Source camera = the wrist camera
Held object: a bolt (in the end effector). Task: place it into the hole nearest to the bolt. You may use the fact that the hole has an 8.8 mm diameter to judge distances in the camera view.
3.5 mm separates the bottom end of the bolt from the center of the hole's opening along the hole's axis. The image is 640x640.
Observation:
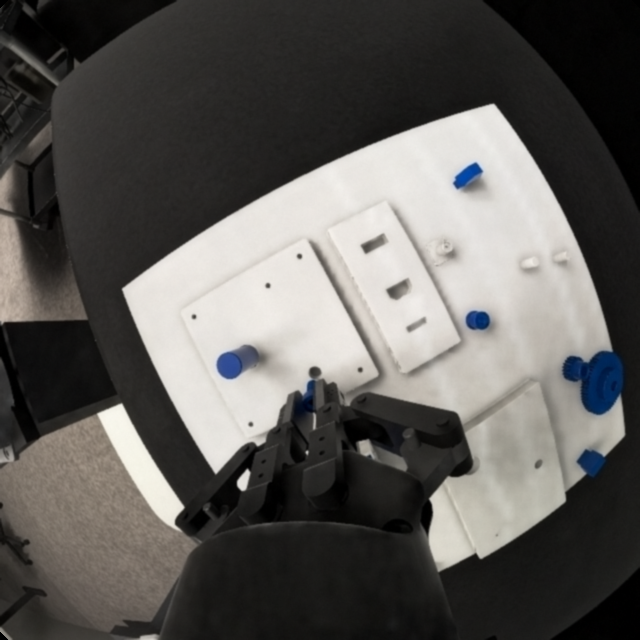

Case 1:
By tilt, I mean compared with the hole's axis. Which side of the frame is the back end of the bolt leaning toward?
Right

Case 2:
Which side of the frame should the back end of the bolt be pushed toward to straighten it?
Left

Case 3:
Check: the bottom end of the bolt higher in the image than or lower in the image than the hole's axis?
Lower

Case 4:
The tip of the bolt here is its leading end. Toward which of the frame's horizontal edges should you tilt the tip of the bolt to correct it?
Toward the bottom edge

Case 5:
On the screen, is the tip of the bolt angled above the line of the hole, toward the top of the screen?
Yes

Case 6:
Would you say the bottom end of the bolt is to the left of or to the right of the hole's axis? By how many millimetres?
Left, 1.3 mm
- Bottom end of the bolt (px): x=312, y=384
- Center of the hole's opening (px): x=315, y=372
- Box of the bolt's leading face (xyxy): [307, 379, 318, 390]
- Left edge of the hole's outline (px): x=308, y=372
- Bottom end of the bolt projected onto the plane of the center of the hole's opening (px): x=313, y=383
